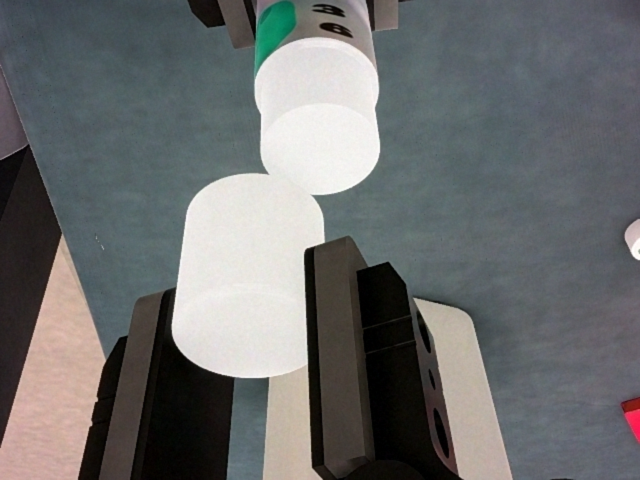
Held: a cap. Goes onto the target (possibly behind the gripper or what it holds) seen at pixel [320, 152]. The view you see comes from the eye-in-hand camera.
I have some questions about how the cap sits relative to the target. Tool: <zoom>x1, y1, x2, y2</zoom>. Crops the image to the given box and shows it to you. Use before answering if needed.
<zoom>10, 80, 390, 460</zoom>
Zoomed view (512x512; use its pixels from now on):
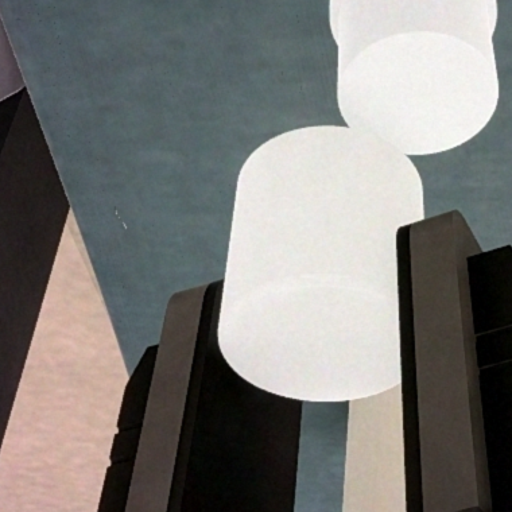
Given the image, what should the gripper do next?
Shift the cap 11 mm to the right and 10 mm toward the viewer. Then push it straight on.
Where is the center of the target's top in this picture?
[418, 98]
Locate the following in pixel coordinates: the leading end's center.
[330, 193]
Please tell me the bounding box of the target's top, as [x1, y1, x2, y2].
[337, 31, 498, 155]
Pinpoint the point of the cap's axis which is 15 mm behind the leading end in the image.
[326, 285]
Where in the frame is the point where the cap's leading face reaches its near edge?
[327, 124]
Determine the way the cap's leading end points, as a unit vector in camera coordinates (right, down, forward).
[-0.03, -0.73, 0.68]
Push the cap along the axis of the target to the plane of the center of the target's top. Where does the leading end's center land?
[332, 157]
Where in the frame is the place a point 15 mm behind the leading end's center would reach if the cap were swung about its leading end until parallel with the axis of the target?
[327, 285]
